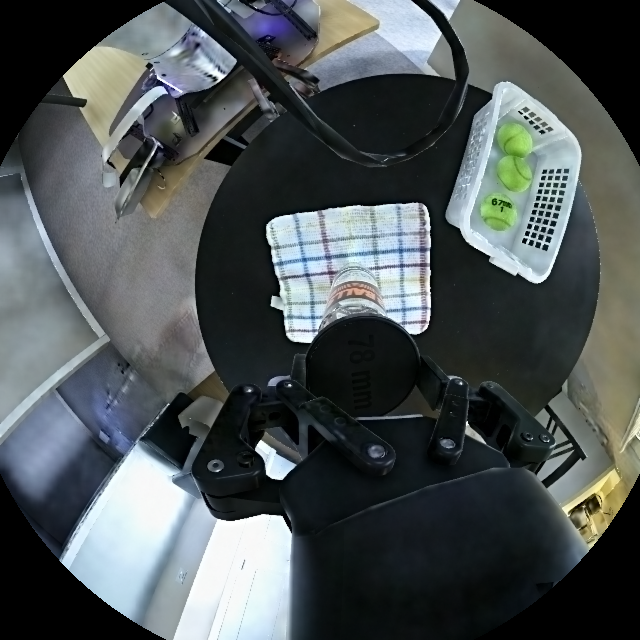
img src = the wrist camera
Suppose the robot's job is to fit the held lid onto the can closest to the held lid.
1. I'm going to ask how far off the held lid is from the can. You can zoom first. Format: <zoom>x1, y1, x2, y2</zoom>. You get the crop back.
<zoom>230, 180, 510, 460</zoom>
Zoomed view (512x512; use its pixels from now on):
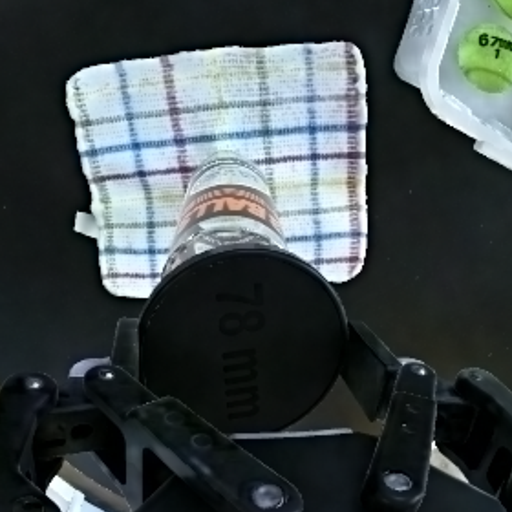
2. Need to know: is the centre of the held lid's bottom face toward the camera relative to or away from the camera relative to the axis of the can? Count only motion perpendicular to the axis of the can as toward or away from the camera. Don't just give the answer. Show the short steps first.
Leading end at (241, 345), can at (229, 293)
Gap along the axis ≈ 72.3 mm
Pushed straight on, it lands at (237, 261)
Its miss has a component of 31.5 px toward the camera
Scale that way ≈ 1.69 px/mm
Offset = 31.5 / 1.69 = 18.6 mm
Answer: Toward
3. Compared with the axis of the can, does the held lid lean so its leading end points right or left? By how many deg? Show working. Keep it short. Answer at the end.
Leading end at (241, 345)
10 mm back along its center line: (245, 358)
If it were straight, that would be at (241, 362)
The difference has a component of 4.2 px right
At about 2.83 px/mm, that's 4.2 / 2.83 = 1.5 mm
Its rear end leans asin(1.5 / 10) = 9° that way, so its leading end points left
Answer: Left, 9°
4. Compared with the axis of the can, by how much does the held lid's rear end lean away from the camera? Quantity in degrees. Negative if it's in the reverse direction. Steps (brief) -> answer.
Leading end at (241, 345)
10 mm back along its center line: (245, 358)
If it were straight, that would be at (241, 362)
The difference has a component of 3.5 px toward the camera
At about 2.2 px/mm, that's 3.5 / 2.2 = 1.6 mm
Its rear end leans asin(1.6 / 10) = 9° that way, so its leading end points away from the camera
Answer: -9
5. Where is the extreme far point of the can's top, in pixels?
(230, 349)
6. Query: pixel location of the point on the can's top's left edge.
(159, 295)
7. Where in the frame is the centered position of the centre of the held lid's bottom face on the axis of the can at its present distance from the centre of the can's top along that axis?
(229, 383)
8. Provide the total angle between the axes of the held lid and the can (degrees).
13°
